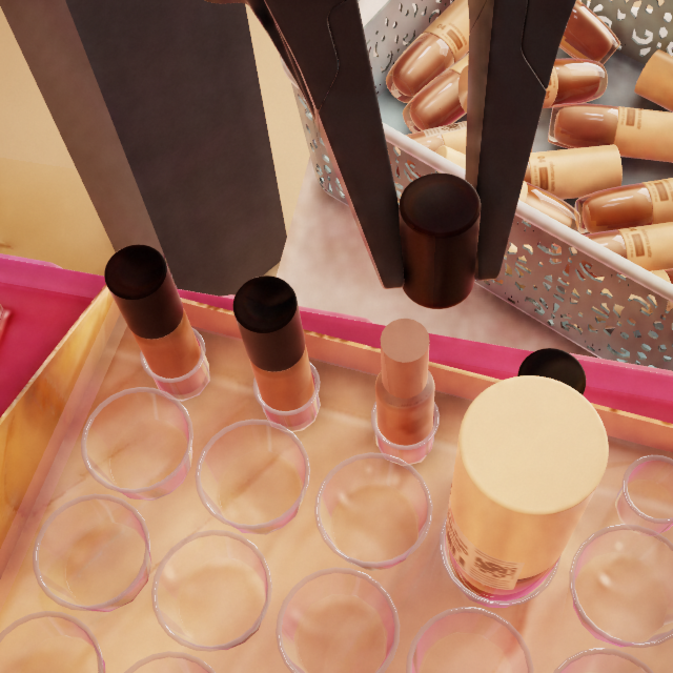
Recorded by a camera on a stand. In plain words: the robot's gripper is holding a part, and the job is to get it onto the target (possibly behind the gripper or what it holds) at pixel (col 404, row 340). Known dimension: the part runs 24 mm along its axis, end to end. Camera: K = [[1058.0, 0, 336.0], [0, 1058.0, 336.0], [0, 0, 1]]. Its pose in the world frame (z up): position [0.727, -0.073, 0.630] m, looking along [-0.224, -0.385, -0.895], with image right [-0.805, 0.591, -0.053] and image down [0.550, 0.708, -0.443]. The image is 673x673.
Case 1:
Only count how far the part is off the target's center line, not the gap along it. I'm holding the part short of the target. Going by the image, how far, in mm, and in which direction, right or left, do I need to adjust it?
6.3 mm, left
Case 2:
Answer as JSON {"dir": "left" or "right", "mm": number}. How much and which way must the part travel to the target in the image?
{"dir": "left", "mm": 6.3}
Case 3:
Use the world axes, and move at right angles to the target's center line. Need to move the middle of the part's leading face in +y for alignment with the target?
no
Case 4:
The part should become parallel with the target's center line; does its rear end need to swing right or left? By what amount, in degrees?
0°
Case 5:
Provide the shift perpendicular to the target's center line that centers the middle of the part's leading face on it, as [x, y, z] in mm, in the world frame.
[4.5, -4.4, 0.0]
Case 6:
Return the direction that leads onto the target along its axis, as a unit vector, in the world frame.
[0.00, 0.00, -1.00]
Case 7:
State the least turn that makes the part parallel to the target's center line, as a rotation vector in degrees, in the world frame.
[-4, 3, 0]
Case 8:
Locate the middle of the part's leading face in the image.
(437, 279)
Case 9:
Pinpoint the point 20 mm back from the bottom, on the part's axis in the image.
(440, 217)
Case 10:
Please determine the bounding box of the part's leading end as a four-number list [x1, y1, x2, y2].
[400, 249, 474, 310]
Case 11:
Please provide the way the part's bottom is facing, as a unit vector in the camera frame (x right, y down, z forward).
[0.05, 0.52, 0.85]
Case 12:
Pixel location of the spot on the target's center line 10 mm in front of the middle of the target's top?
(405, 319)
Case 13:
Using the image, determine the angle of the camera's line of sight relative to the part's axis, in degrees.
35°
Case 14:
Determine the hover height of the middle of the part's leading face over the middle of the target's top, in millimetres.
28.8 mm
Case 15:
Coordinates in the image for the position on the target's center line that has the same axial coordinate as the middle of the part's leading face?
(405, 276)
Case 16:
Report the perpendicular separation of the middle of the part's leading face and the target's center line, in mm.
6.3 mm
